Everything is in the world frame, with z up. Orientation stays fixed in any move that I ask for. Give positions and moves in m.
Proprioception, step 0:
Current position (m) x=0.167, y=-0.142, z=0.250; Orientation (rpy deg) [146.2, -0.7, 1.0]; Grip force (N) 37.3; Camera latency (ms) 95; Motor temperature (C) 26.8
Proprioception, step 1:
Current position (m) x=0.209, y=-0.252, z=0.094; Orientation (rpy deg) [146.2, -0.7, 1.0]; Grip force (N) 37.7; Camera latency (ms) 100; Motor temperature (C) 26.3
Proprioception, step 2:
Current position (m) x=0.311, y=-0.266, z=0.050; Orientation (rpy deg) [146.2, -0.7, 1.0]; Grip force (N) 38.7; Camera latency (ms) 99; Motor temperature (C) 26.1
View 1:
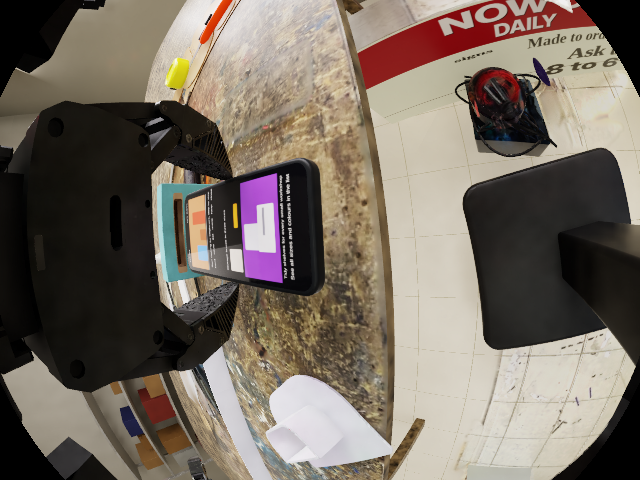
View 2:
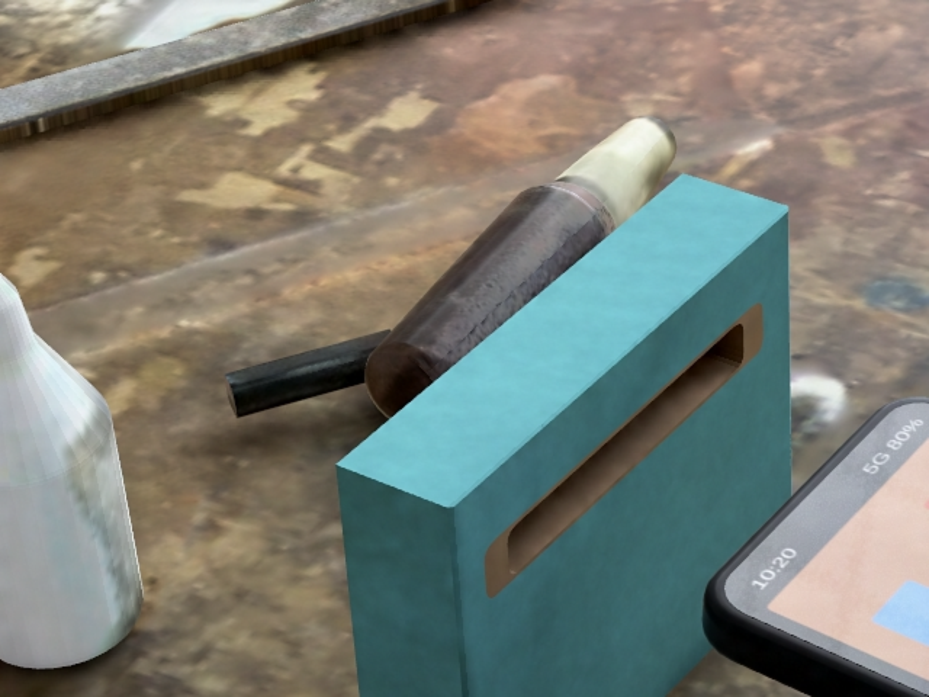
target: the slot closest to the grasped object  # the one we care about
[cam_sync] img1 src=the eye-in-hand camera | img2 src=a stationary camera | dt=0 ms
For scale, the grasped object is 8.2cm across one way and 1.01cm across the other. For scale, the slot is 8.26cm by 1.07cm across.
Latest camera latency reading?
99 ms
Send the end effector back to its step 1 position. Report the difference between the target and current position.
x=-0.102, y=0.014, z=0.044
